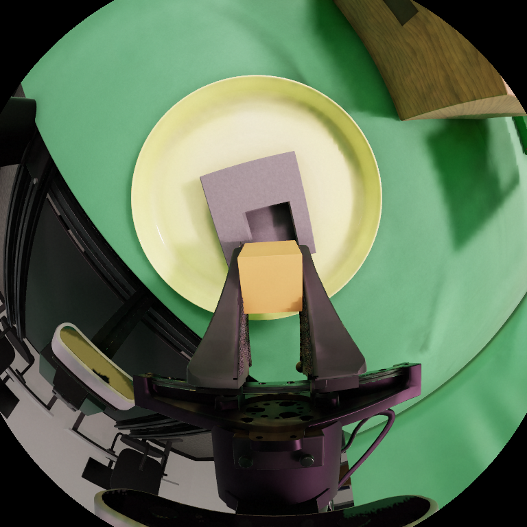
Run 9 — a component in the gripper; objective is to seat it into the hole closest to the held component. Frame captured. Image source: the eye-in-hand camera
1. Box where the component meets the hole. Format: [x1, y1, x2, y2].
[180, 180, 340, 340]
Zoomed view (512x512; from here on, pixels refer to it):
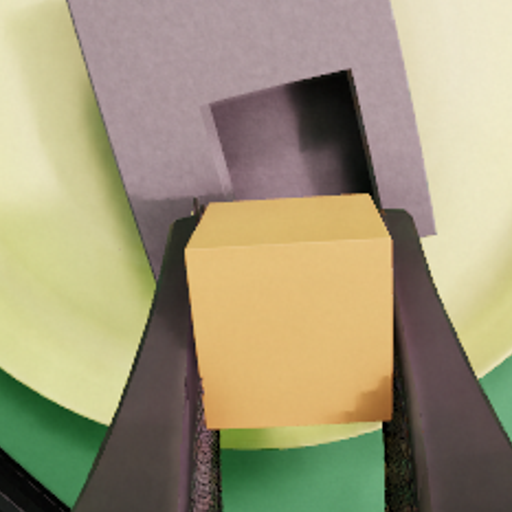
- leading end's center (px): [294, 275]
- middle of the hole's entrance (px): [293, 161]
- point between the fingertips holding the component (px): [292, 249]
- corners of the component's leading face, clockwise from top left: [209, 203], [369, 193], [372, 342], [224, 350]
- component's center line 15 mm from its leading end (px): [293, 304]
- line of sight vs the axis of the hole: 13.5°

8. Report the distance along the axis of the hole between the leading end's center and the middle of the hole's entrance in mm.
Can't tell exactly when looking along the axis: about 8 to 22 mm. A look from the side would settle it.
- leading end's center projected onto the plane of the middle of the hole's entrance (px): [292, 248]

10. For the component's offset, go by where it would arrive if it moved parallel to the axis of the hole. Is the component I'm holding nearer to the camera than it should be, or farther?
It's farther than it should be.

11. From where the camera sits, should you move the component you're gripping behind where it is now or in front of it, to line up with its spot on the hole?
In front

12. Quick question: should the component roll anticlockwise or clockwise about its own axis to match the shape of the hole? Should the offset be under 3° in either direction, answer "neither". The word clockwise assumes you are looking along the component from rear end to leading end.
anticlockwise

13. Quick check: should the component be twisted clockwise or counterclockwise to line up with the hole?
counterclockwise

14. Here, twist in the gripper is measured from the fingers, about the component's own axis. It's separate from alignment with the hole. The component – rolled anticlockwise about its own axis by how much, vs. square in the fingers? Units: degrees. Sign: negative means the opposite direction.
0.4

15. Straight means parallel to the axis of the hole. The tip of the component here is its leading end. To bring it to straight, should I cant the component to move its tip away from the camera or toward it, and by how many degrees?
Tip toward the camera, 4.1°

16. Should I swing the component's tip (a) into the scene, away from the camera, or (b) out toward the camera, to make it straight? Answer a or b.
b
